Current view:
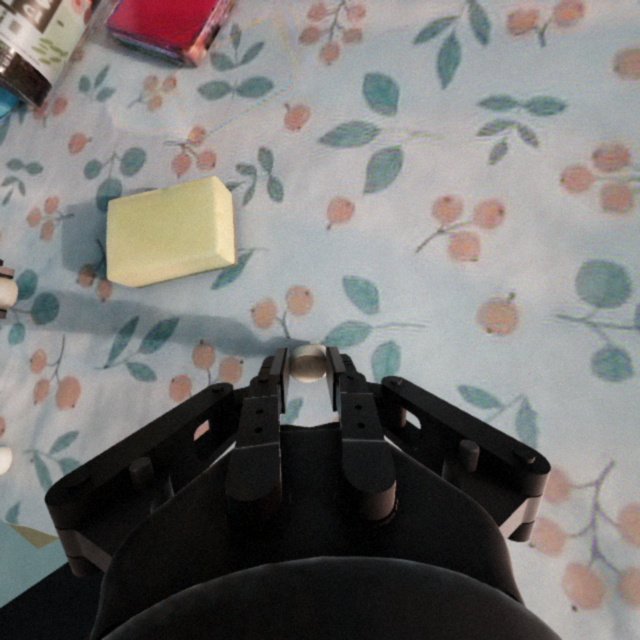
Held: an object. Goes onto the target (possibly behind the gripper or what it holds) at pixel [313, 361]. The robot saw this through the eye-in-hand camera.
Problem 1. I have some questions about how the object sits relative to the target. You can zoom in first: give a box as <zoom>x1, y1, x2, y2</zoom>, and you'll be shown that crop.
<zoom>270, 320, 370, 420</zoom>
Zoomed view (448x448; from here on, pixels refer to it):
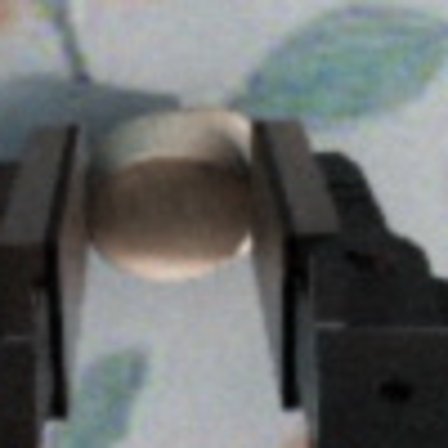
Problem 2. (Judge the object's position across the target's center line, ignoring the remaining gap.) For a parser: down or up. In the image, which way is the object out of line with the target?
up
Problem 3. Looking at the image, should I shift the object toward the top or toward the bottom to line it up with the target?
Shift it toward the bottom of the image.
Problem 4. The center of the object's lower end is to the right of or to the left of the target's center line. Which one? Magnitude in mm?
Left, 1.6 mm
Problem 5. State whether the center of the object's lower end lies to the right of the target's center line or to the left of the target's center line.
Left
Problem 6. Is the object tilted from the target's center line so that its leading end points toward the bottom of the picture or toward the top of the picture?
Up
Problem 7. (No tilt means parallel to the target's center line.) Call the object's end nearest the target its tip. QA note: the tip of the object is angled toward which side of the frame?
Left
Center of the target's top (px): (194, 185)
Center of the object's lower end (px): (167, 175)
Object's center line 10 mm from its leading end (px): (168, 221)
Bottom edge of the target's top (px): (193, 264)
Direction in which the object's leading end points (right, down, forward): [-0.06, -0.52, 0.85]
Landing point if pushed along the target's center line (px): (183, 173)
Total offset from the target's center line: 2.4 mm
